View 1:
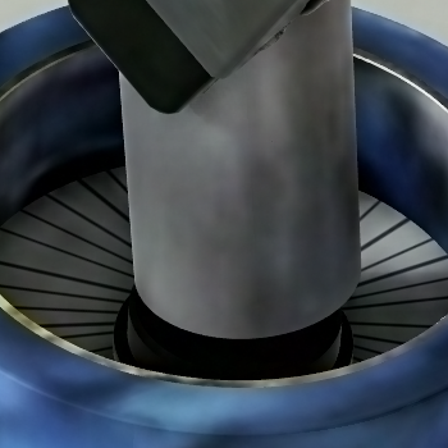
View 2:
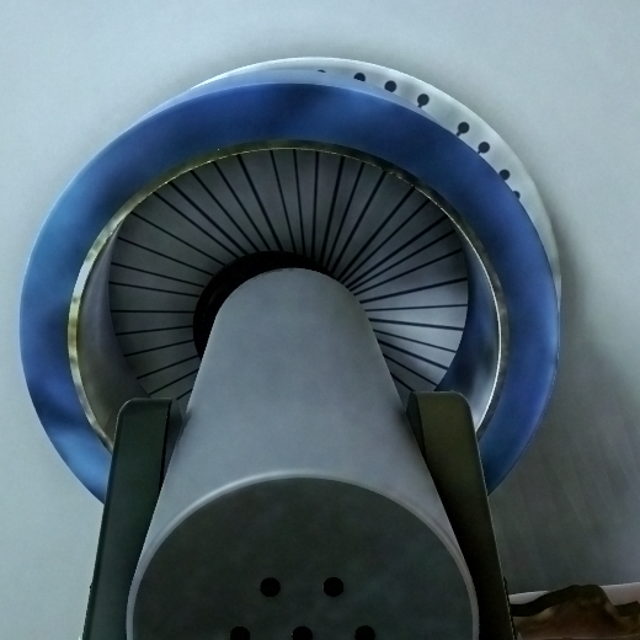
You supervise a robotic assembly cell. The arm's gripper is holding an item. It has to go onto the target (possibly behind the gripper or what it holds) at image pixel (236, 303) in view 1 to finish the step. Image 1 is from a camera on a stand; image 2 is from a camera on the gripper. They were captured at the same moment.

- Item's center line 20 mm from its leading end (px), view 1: [241, 151]

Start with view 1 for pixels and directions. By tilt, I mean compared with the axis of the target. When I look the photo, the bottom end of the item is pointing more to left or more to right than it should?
right
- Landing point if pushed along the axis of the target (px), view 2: [291, 340]
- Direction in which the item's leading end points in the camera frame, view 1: [0.05, 0.80, 0.60]

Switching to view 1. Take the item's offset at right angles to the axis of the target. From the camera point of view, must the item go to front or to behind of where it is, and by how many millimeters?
To front, 3 mm
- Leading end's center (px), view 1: [247, 270]
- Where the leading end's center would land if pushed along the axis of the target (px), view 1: [246, 287]
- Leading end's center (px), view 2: [291, 347]

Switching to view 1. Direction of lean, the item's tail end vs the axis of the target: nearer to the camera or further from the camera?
Further

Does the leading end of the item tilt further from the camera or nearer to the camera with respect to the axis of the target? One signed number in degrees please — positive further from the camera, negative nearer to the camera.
-5
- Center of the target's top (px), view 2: [273, 344]
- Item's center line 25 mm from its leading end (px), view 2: [293, 398]
